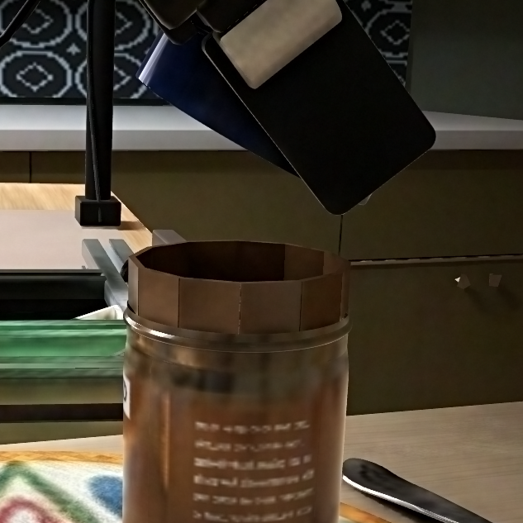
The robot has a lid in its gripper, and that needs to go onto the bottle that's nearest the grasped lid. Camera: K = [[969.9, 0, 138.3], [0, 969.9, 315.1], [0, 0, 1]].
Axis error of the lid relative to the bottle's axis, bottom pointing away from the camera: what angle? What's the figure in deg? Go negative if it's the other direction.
+1

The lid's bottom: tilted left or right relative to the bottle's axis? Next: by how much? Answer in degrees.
Left, 27 degrees

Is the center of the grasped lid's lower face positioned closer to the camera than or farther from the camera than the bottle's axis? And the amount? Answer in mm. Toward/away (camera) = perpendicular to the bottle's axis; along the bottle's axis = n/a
Closer, 2.2 mm
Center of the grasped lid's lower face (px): x=250, y=139
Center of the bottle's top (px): x=239, y=257
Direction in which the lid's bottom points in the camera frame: [-0.47, 0.84, 0.28]
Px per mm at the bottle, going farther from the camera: 0.9
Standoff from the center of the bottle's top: 23.9 mm
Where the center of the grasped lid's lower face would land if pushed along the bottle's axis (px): x=244, y=260
